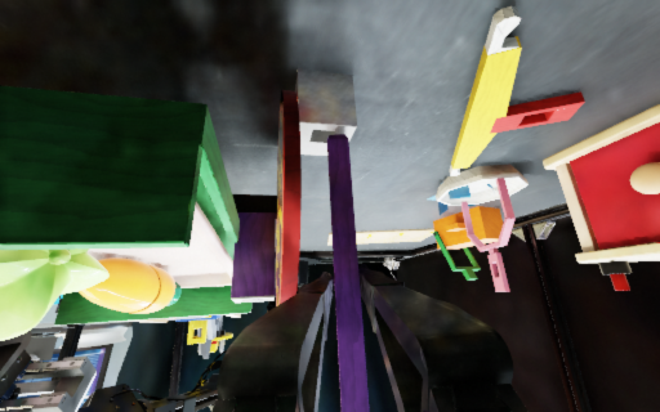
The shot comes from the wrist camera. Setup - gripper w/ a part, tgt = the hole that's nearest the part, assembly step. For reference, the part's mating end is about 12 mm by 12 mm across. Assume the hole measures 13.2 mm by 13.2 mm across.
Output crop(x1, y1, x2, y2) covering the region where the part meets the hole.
crop(270, 80, 400, 210)
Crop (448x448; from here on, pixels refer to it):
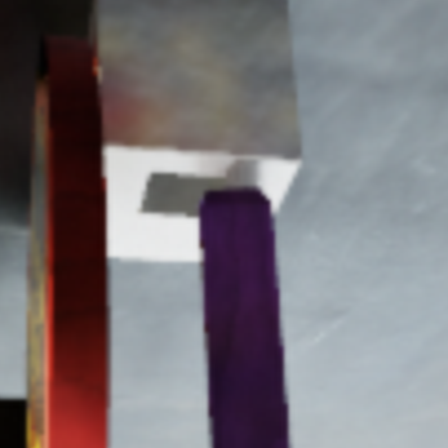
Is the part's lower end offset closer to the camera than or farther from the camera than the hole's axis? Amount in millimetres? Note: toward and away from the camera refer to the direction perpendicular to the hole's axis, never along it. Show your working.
Leading end at [233, 201], hole at [182, 196]
Gap along the axis ≈ 3.0 mm
Pushed straight in, it lands at [232, 185]
Its miss has a component of 7.2 px closer to the camera
Scale that way ≈ 3.24 px/mm
Offset = 7.2 / 3.24 = 2.2 mm
Answer: Closer, 2.2 mm
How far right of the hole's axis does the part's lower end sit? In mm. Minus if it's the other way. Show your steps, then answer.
Leading end at [233, 201], hole at [182, 196]
Gap along the axis ≈ 3.0 mm
Pushed straight in, it lands at [232, 185]
Its miss has a component of 51.2 px right
Scale that way ≈ 5.86 px/mm
Offset = 51.2 / 5.86 = 8.7 mm
Answer: 8.7
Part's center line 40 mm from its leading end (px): [248, 429]
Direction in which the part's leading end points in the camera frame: [-0.05, -0.96, 0.26]
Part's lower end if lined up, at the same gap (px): [182, 211]
